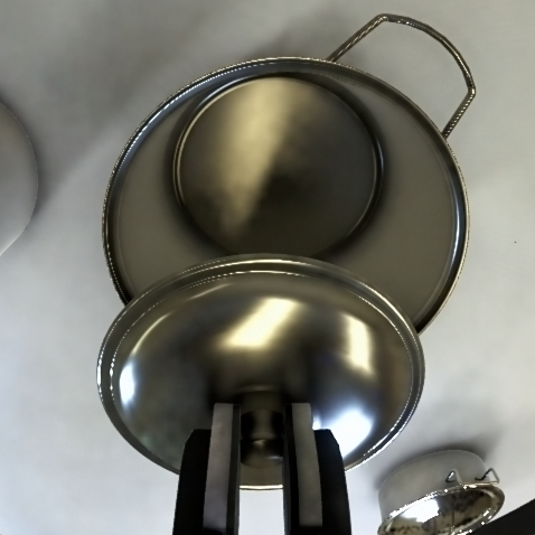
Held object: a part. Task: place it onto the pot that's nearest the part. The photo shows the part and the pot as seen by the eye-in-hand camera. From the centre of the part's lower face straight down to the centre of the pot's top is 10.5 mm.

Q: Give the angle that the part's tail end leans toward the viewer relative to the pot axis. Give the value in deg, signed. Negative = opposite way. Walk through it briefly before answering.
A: If it were straight, the part would be seen about 48° from end-on
It's seen about 48° from end-on
Its tail end leans 48 - 48 = 0°
Answer: 0
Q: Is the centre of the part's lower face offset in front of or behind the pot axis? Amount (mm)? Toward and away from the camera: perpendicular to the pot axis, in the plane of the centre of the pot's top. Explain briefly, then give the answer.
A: Leading end at (261, 403), pot at (290, 253)
Gap along the axis ≈ 10.5 mm
Pushed straight on, it lands at (261, 378)
Its miss has a component of 122.4 px away from the viewer
Scale that way ≈ 2.9 px/mm
Offset = 122.4 / 2.9 = 42.2 mm
Answer: Behind, 42.2 mm
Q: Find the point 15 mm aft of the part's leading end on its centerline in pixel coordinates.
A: (262, 445)
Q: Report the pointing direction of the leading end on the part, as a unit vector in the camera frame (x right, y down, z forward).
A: [0.01, -0.66, 0.75]
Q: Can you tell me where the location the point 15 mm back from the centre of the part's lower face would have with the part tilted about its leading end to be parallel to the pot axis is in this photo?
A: (261, 445)
